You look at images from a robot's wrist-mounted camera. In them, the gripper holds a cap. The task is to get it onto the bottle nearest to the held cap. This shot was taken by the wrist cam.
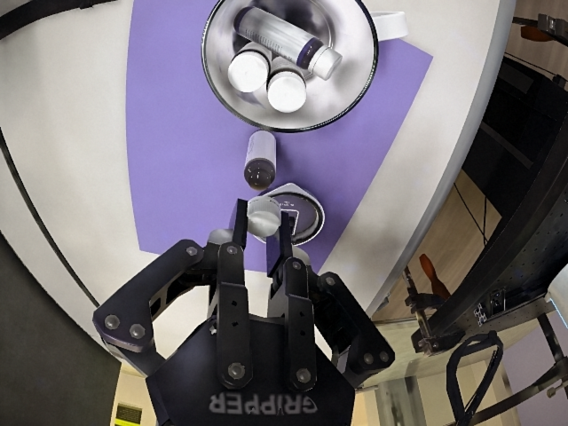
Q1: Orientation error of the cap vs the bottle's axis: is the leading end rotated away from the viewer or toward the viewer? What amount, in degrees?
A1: toward, 1 degree
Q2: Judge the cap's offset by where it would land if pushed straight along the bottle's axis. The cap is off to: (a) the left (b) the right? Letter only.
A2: b
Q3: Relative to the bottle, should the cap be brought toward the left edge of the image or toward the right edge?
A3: It should be brought toward the left edge.
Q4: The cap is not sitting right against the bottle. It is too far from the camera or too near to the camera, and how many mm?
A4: Too near to the camera, by 4.7 mm.
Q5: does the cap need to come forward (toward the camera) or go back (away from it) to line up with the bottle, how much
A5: back, 4.7 mm
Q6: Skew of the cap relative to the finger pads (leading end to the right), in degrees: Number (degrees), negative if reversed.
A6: 0
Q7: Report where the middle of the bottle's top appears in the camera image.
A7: [259, 181]
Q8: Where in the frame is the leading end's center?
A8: [262, 209]
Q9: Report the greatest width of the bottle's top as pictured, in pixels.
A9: 22 px
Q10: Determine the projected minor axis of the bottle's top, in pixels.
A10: 18 px
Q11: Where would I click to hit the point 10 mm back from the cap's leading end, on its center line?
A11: [262, 220]
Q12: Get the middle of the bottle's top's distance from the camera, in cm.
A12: 19.4 cm
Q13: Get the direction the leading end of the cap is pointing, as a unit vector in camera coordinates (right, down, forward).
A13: [-0.04, -0.68, 0.73]
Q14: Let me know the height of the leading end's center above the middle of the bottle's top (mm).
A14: 35.1 mm
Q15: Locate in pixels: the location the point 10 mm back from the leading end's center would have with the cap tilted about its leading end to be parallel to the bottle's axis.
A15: [262, 220]
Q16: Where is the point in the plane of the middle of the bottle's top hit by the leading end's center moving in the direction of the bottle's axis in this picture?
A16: [264, 176]
